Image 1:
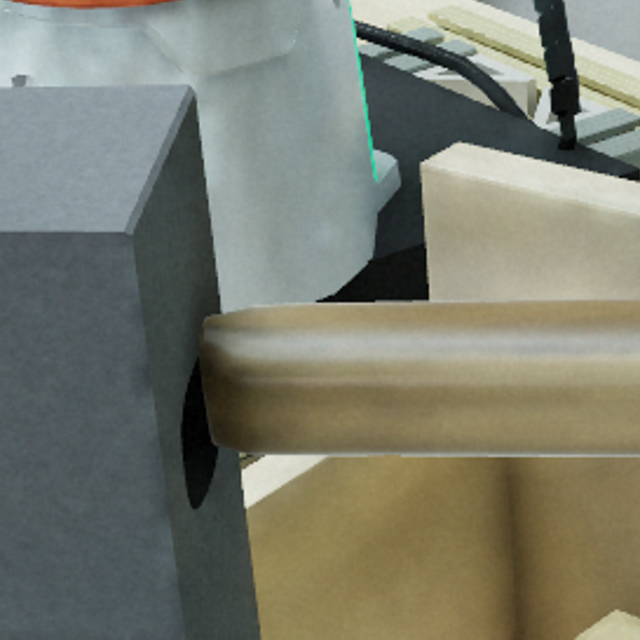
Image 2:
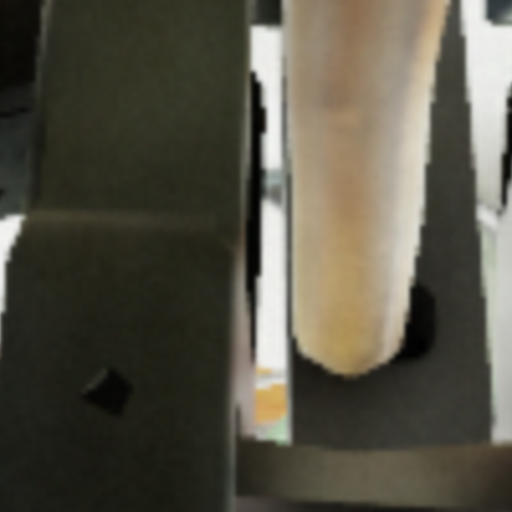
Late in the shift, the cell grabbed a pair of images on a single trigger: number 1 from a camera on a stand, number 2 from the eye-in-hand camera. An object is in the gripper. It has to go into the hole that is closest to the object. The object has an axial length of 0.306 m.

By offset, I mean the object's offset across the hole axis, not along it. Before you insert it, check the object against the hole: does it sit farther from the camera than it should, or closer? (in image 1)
Farther
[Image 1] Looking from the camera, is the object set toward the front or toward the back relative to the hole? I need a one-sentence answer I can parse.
It is set toward the back.
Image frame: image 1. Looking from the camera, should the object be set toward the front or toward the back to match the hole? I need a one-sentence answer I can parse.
It should be set toward the front.
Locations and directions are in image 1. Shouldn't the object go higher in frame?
No
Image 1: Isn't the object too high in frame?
Yes
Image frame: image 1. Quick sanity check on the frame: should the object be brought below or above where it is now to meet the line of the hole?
Below
